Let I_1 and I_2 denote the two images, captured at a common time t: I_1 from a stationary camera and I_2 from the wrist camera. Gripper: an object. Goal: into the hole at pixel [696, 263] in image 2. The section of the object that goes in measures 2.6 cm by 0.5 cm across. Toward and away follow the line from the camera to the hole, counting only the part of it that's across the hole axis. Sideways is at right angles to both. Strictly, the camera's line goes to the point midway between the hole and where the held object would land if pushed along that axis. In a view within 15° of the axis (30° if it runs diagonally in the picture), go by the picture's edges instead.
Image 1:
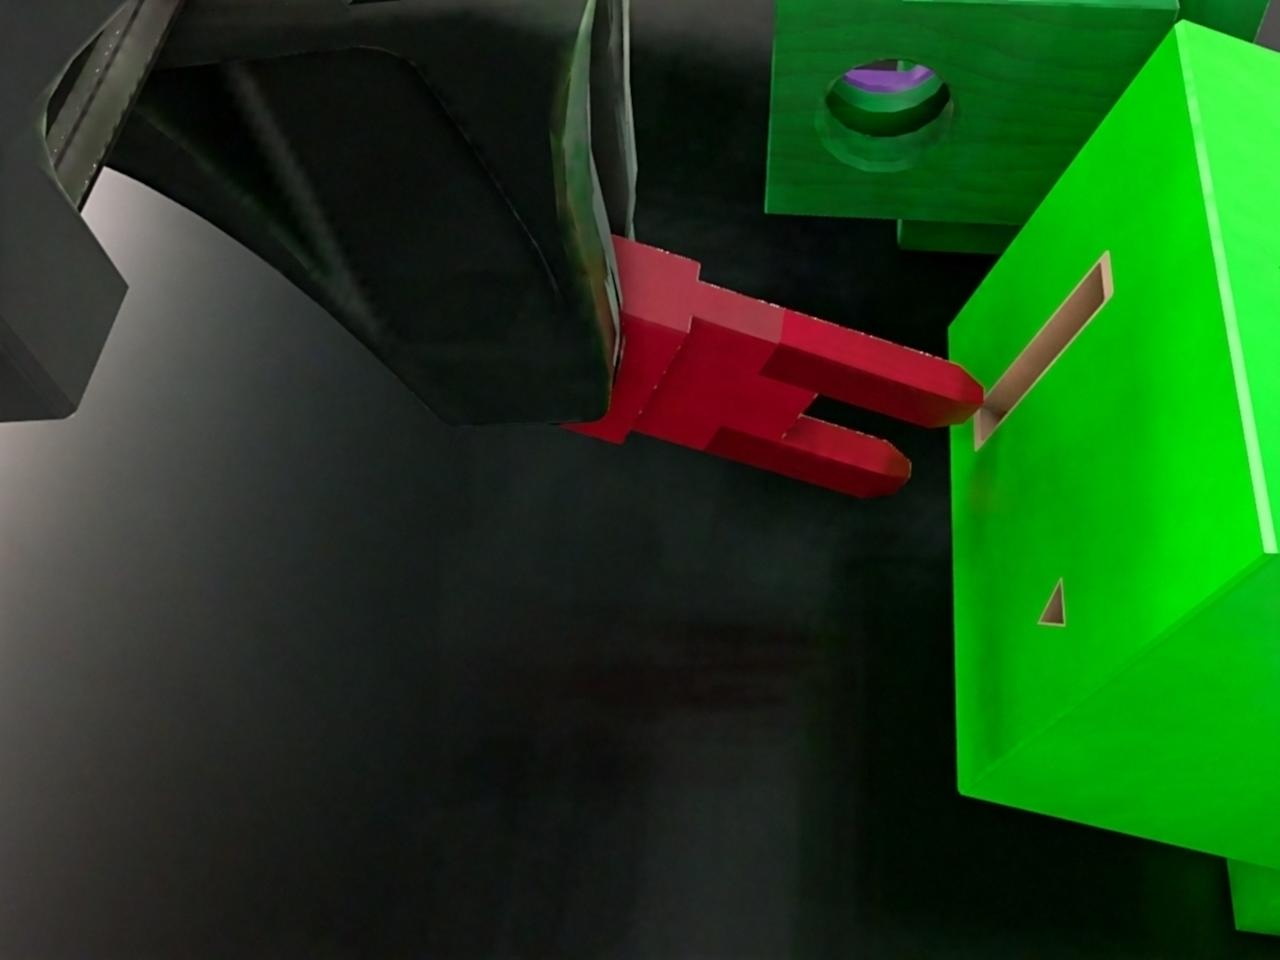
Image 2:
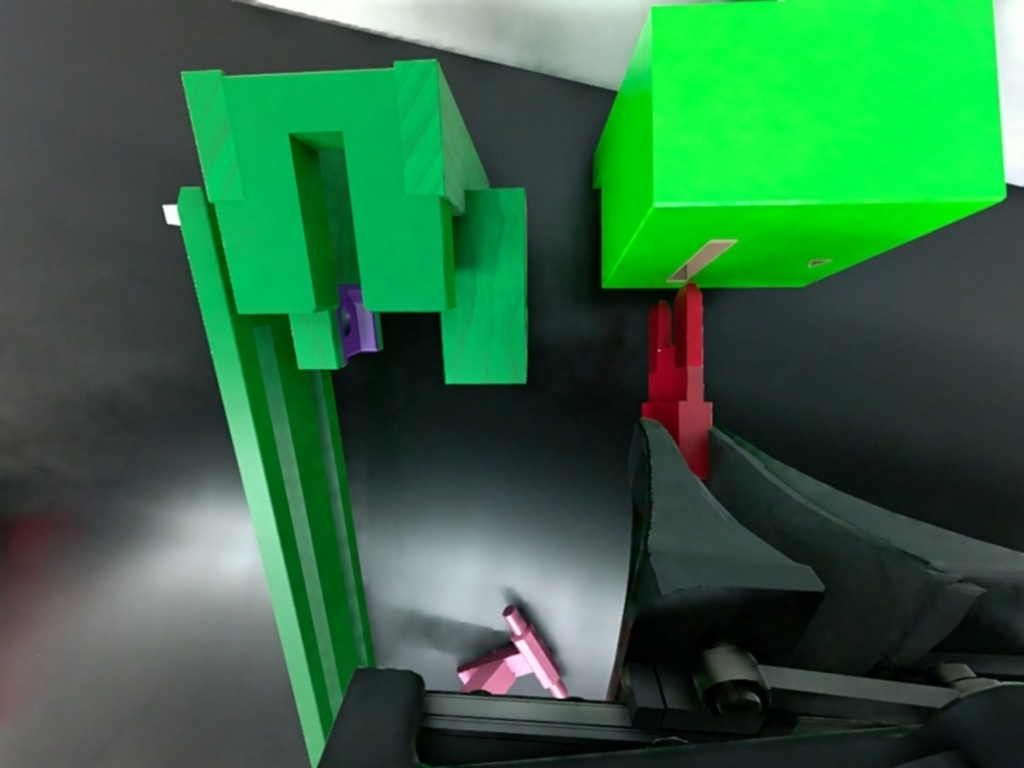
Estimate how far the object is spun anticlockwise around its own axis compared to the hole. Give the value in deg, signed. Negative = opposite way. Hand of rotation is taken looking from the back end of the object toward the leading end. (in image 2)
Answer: -6
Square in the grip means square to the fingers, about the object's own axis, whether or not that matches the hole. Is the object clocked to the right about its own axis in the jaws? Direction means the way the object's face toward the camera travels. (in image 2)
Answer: yes
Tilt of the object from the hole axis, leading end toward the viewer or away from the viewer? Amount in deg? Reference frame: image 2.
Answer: away, 1°
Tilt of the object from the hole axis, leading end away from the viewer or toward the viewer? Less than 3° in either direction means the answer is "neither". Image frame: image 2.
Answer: neither
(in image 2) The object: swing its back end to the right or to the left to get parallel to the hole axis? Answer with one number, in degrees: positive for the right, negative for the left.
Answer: 0
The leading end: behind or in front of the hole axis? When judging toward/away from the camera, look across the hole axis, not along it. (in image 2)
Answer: behind
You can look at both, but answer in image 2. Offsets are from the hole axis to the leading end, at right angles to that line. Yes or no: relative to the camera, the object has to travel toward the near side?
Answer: Yes
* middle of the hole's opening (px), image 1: [1037, 357]
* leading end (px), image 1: [937, 443]
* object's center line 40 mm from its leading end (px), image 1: [627, 348]
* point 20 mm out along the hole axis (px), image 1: [873, 307]
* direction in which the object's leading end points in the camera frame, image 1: [0.94, 0.27, 0.18]
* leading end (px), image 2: [672, 294]
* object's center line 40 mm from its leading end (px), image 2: [673, 414]
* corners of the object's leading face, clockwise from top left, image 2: [651, 304], [687, 281], [698, 281], [660, 305]
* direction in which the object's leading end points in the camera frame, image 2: [0.02, -1.00, 0.07]
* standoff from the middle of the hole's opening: 3.1 mm
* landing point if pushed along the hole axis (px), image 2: [672, 285]
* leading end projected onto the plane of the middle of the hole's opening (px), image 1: [960, 450]
